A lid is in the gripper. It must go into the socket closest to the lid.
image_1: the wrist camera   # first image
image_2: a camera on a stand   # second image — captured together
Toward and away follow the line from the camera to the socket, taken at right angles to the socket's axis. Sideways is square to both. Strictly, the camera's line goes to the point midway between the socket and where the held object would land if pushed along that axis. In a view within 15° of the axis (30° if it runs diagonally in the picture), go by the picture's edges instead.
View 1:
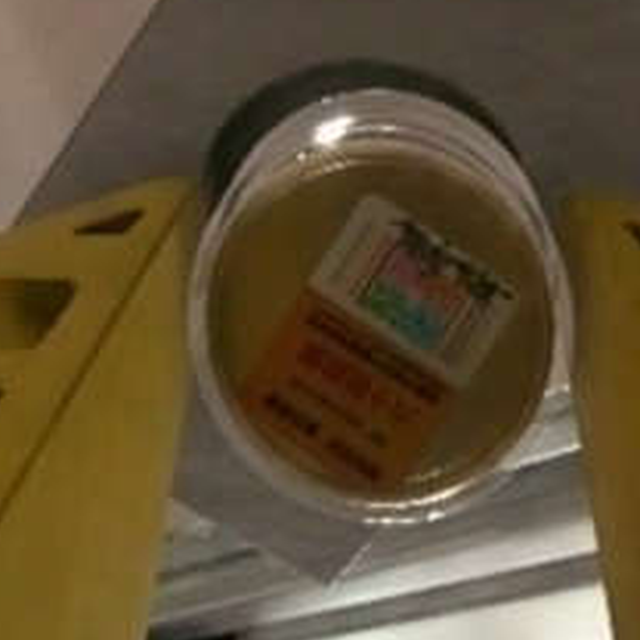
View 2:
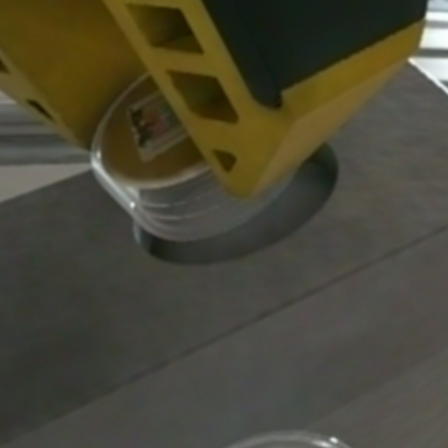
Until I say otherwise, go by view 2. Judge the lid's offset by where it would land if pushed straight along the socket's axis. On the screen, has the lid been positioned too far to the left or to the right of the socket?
It has been positioned too far to the left.
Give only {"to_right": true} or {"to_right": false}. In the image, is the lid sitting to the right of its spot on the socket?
{"to_right": false}
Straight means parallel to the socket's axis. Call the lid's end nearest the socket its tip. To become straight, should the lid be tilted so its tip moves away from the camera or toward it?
It should be tilted so its tip moves toward the camera.
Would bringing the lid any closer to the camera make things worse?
No
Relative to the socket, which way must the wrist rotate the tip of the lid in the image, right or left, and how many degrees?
Left, 12.4 degrees
